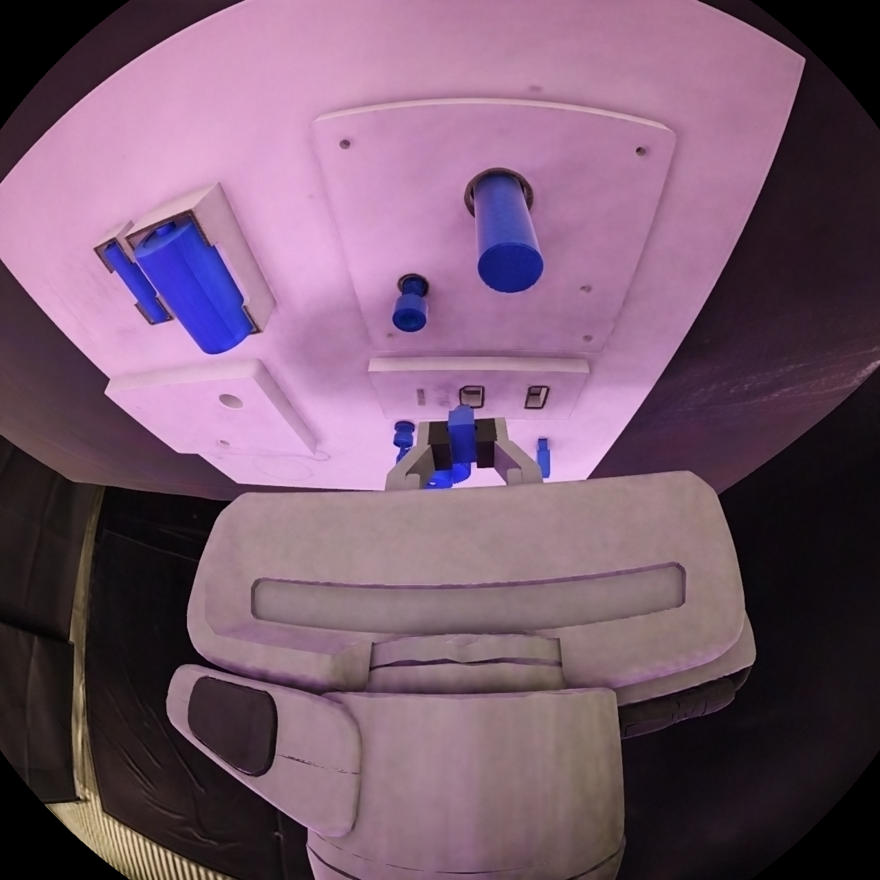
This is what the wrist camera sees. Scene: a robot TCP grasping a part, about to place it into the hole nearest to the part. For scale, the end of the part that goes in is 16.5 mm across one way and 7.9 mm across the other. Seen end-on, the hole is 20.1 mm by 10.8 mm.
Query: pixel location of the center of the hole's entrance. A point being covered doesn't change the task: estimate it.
(471, 397)
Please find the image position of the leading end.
(463, 418)
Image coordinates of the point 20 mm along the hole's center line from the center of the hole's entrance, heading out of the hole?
(472, 428)
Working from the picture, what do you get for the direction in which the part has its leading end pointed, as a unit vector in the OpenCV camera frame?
[0.05, -0.51, 0.86]
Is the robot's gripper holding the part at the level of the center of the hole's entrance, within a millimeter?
no
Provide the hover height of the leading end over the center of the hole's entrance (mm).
18 mm
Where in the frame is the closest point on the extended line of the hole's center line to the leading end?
(472, 425)
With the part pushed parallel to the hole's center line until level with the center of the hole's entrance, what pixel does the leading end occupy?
(463, 390)
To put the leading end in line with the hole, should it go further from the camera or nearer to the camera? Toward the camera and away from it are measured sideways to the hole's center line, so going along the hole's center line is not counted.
further
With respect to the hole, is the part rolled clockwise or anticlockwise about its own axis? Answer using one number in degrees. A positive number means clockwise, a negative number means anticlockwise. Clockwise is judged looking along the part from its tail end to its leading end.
-5
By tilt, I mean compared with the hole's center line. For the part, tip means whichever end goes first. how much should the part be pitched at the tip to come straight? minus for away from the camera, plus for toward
+32°
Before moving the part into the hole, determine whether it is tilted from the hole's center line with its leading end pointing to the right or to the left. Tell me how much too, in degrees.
left, 1 degree
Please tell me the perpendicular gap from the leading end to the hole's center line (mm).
8 mm
